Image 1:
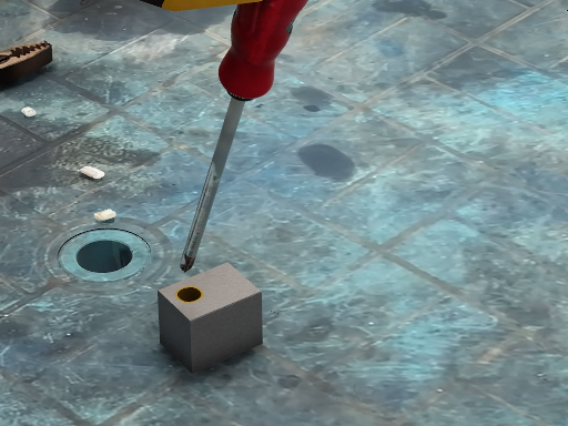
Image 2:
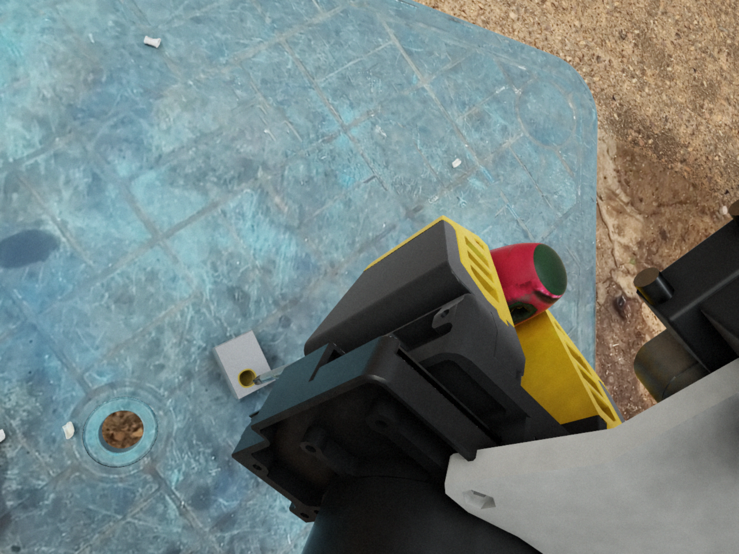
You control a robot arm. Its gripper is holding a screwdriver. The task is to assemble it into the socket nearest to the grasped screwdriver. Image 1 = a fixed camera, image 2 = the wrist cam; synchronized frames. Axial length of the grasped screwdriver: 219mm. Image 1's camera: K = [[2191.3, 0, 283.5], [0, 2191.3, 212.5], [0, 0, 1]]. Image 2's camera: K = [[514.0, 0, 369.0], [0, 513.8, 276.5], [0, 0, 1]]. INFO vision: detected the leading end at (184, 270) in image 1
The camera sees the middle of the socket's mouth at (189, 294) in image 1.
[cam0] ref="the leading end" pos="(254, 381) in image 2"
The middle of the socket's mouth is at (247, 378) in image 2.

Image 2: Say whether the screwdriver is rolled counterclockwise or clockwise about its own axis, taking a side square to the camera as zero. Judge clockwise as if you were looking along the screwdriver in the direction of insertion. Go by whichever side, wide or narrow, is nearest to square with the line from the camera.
Counterclockwise

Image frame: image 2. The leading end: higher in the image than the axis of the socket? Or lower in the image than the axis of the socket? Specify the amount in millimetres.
2.0 mm lower

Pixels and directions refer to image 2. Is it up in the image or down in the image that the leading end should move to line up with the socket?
Up

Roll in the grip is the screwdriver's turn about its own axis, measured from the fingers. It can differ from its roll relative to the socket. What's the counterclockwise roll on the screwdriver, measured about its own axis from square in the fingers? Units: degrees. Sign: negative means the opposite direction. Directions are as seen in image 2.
-14

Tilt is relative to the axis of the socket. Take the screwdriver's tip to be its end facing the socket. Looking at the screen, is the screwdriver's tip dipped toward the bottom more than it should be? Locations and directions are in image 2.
Yes

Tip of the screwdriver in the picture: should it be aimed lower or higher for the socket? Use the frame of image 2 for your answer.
higher

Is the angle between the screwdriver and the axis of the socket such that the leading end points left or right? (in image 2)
Left

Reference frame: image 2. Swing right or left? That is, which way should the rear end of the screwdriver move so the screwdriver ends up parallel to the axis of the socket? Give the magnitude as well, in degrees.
17 degrees left
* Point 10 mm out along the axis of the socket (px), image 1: (188, 276)
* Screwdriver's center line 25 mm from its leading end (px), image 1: (195, 235)
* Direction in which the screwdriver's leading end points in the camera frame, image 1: [-0.22, 0.62, 0.75]
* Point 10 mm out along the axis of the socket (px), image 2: (249, 378)
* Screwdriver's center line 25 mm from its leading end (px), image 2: (272, 374)
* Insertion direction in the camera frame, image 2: [-0.36, 0.16, 0.92]
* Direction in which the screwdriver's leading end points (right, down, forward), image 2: [-0.61, 0.32, 0.73]
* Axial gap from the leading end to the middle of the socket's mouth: 14.9 mm
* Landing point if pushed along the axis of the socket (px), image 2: (250, 381)
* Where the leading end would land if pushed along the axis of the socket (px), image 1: (185, 298)
